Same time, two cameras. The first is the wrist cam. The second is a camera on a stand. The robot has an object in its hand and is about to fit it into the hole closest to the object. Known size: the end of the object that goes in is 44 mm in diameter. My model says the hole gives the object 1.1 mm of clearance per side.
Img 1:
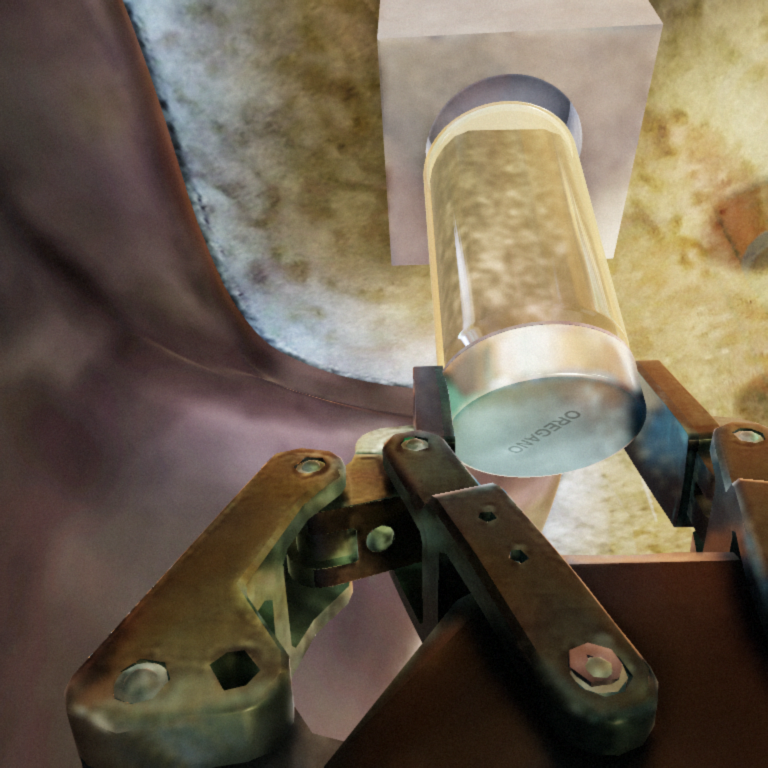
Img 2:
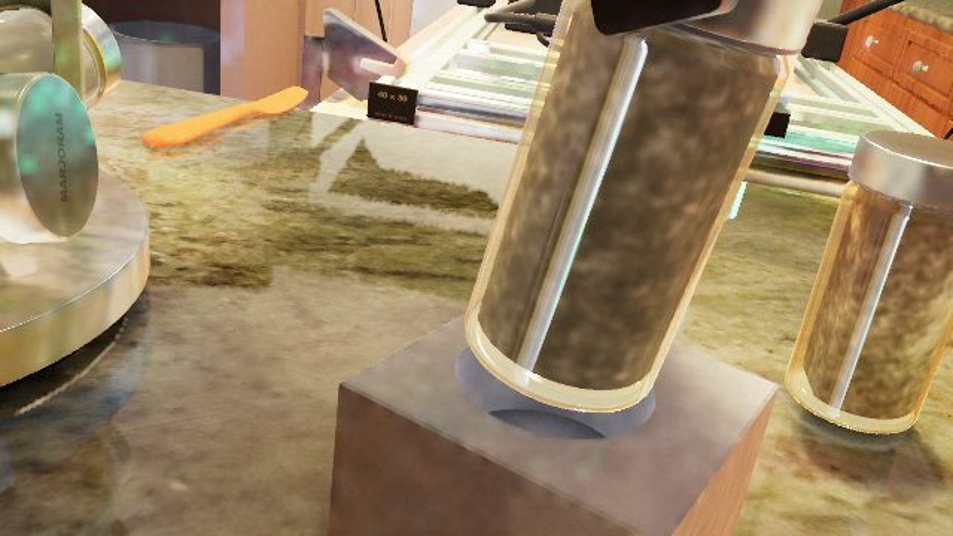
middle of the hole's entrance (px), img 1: (503, 151)
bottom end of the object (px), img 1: (498, 163)
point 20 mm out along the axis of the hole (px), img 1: (509, 187)
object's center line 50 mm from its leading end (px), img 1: (519, 290)
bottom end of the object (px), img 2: (555, 356)
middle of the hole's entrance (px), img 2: (554, 379)
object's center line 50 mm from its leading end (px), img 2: (631, 152)
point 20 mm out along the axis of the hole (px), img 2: (569, 302)
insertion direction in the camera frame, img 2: [-0.13, 0.91, 0.40]
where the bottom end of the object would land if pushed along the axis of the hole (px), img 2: (550, 383)
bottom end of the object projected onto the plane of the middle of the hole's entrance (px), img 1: (496, 151)
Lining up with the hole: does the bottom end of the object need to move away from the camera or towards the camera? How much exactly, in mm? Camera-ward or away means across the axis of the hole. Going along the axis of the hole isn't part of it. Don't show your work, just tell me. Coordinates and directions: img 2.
away, 1.9 mm
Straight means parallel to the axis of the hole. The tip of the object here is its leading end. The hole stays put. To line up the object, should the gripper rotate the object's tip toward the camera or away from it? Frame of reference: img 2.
Rotate the tip 2° toward the camera.
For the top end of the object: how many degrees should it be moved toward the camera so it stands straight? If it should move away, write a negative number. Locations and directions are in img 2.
-2°
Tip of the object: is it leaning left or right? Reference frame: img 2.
Left.
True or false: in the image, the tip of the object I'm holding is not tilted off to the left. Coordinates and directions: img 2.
False
